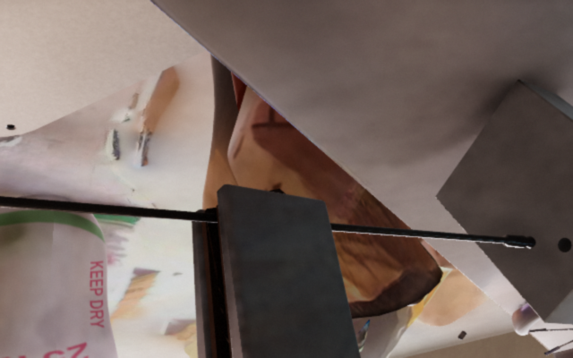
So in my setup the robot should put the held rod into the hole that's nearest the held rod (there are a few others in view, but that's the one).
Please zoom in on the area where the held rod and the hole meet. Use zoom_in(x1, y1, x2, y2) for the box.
zoom_in(433, 150, 573, 290)
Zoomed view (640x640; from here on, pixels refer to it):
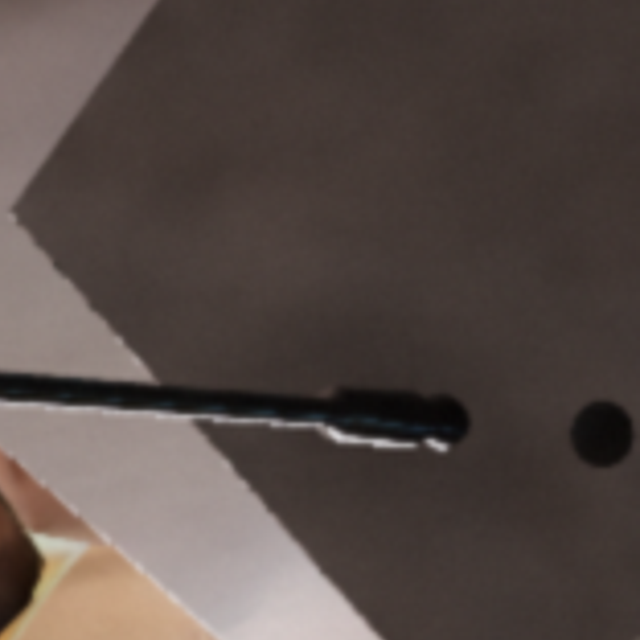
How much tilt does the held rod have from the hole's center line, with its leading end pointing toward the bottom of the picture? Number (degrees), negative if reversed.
-3
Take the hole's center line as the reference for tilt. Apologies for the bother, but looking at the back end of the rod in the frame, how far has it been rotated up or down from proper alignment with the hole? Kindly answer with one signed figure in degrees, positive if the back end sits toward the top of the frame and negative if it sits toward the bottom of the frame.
-3°
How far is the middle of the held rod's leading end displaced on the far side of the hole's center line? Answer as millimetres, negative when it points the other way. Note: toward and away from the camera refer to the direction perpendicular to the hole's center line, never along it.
+7
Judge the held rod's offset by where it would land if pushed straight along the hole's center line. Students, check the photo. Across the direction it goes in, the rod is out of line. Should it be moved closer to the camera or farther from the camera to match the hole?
Closer
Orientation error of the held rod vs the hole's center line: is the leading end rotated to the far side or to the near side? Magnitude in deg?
far side, 1 deg
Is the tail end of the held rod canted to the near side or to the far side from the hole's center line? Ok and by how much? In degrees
near side, 1 deg
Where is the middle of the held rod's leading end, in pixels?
(454, 422)
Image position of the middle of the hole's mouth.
(602, 434)
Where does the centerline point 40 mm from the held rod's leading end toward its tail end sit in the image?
(66, 392)
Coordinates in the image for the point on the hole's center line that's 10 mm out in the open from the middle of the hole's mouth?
(516, 418)
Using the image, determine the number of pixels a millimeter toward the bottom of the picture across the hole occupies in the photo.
14.5
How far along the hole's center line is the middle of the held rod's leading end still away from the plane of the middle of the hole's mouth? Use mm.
6 mm
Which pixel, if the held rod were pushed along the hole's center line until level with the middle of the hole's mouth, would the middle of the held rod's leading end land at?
(507, 431)
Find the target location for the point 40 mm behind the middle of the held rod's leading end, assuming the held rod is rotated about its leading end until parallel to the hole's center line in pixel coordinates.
(65, 353)
